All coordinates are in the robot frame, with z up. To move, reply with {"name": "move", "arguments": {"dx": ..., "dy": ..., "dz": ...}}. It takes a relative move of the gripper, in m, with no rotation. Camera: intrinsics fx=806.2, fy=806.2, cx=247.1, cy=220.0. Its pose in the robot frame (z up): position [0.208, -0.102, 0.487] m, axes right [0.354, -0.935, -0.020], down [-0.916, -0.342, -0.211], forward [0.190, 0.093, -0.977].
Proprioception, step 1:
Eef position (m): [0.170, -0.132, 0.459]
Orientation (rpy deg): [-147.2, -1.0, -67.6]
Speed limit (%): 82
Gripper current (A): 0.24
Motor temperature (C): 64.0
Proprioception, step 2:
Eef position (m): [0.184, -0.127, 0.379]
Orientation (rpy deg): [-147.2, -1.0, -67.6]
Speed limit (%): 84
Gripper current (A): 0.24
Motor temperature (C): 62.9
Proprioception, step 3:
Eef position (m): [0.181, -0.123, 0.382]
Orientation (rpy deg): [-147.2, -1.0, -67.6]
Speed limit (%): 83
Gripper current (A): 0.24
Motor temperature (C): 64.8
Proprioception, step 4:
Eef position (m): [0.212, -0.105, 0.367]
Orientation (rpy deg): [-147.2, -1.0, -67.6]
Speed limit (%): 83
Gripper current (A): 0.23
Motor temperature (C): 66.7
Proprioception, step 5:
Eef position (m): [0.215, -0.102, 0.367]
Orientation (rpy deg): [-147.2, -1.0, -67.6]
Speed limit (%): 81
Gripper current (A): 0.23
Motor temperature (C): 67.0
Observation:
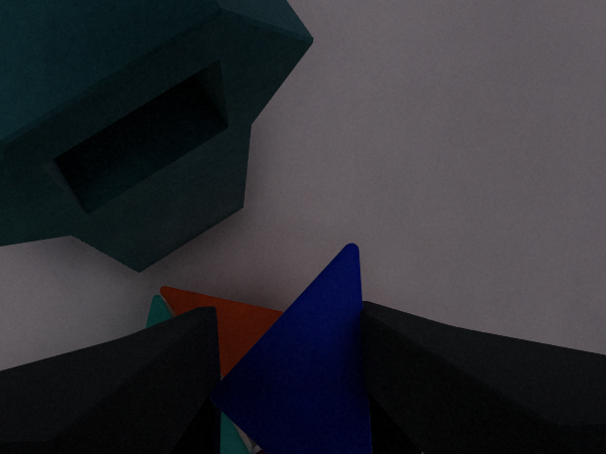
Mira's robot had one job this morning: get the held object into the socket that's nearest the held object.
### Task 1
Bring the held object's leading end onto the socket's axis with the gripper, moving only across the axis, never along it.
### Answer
{"name": "move", "arguments": {"dx": -0.001, "dy": 0.001, "dz": -0.002}}

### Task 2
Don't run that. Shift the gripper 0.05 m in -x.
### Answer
{"name": "move", "arguments": {"dx": -0.050, "dy": 0.000, "dz": 0.000}}

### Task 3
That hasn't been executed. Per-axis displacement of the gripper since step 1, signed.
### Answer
[0.045, 0.030, -0.092]
